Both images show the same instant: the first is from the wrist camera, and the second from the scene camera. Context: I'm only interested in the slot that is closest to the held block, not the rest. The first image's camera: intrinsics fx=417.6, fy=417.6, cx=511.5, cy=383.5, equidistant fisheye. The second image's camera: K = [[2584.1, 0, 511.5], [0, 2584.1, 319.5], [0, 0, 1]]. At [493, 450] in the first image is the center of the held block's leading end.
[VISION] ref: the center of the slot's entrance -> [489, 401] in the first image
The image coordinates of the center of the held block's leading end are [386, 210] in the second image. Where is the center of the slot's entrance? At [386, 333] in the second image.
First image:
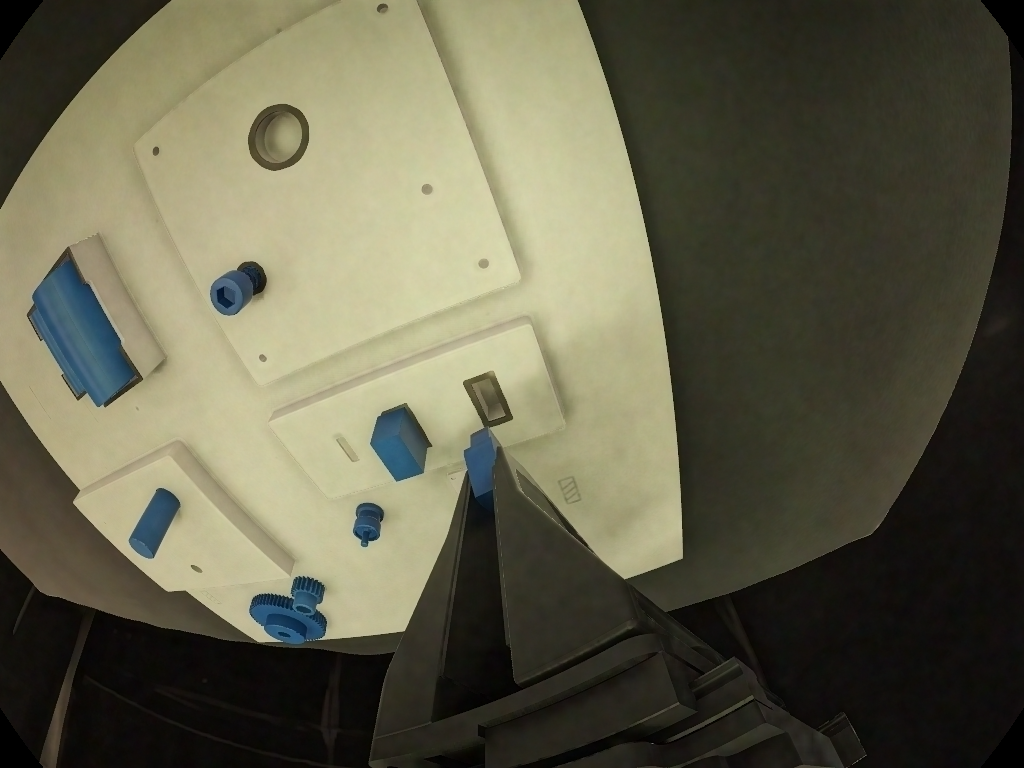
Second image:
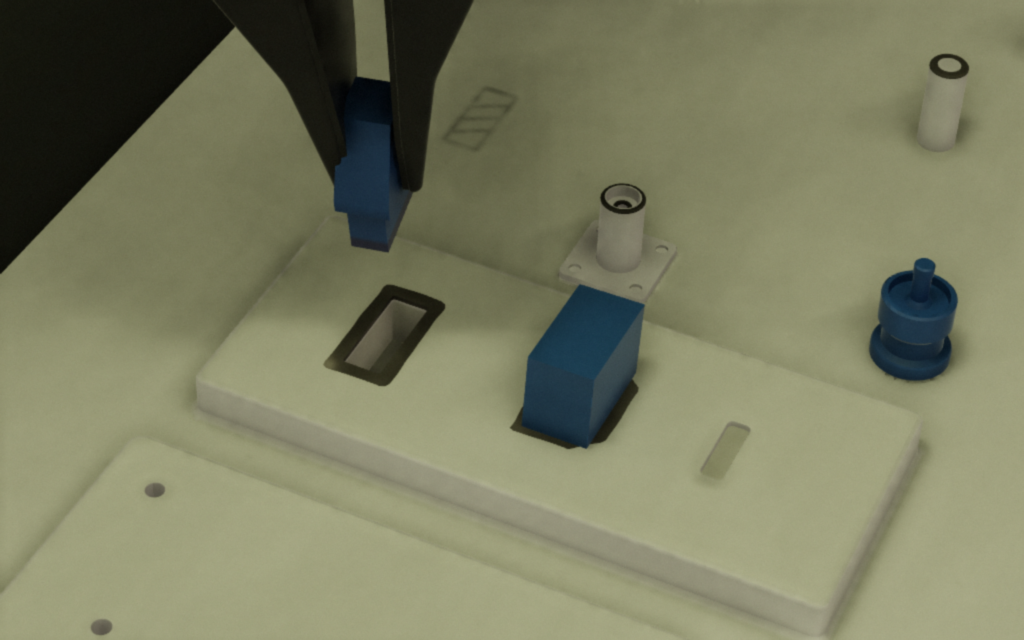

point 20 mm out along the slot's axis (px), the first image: [492, 434]
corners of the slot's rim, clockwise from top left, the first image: [470, 384], [489, 377], [506, 416], [488, 422]
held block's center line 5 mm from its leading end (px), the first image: [494, 459]
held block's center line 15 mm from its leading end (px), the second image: [378, 147]
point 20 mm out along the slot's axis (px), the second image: [386, 248]
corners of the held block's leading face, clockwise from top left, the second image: [383, 168], [420, 175], [388, 252], [351, 246]
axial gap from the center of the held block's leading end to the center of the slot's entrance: 28.9 mm
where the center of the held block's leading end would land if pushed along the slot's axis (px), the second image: [386, 335]
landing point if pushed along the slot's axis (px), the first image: [488, 400]

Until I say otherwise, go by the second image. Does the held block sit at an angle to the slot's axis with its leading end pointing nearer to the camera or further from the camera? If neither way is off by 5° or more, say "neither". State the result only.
further

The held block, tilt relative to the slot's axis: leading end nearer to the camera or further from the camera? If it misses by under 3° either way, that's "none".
further

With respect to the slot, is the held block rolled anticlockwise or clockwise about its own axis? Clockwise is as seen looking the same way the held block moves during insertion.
anticlockwise

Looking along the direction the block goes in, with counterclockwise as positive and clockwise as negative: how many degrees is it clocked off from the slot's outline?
10°

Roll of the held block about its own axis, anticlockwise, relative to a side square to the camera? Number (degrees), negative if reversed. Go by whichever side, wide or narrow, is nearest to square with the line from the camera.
-22

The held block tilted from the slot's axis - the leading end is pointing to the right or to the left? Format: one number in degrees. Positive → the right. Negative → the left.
+5

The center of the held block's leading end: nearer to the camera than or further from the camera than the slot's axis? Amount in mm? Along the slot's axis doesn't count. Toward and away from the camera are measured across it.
nearer, 0.3 mm

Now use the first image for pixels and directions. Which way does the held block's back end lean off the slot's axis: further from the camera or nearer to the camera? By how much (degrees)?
nearer, 8°

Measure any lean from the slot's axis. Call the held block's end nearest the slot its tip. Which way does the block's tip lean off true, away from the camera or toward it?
Away

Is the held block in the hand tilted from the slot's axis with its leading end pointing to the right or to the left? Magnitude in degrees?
right, 1°
